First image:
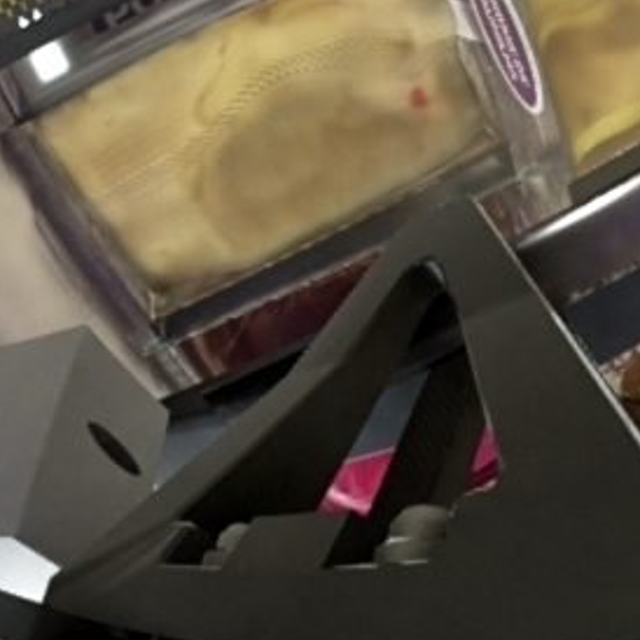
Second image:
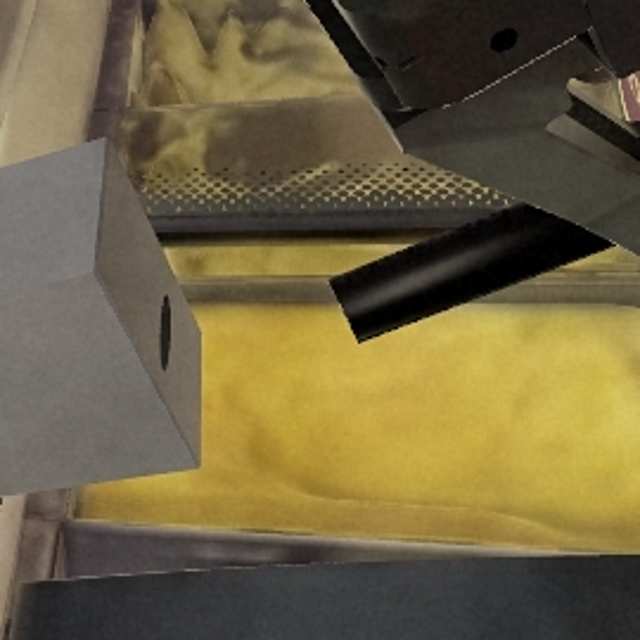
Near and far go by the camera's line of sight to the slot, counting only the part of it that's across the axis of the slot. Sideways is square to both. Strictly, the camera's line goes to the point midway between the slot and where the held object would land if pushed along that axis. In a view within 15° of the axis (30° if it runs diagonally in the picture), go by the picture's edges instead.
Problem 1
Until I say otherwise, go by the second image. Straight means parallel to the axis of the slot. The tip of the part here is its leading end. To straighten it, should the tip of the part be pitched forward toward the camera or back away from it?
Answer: The tip should be pitched back away from the camera.
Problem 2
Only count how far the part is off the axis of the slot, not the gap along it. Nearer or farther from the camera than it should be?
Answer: farther
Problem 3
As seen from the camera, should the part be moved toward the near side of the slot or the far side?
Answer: near
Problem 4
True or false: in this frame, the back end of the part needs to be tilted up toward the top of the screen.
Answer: False
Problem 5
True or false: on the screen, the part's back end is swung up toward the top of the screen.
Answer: True
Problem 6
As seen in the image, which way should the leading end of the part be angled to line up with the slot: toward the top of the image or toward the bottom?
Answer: top
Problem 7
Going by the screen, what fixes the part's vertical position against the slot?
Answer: Bring it higher
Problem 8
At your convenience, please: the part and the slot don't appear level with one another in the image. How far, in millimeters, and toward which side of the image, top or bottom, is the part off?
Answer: Toward the bottom, 2.3 mm
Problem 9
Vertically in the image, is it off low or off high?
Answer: Low
